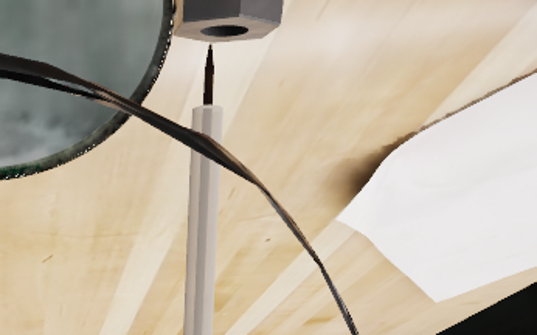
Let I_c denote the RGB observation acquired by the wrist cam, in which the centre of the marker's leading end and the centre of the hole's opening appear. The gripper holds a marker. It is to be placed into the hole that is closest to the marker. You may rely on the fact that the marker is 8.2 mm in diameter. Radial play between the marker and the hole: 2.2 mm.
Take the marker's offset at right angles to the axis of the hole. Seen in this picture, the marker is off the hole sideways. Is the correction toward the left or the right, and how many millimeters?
Toward the right, 3 mm
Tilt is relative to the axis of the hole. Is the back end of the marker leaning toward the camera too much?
Yes
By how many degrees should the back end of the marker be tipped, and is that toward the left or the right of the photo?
3°, toward the left.
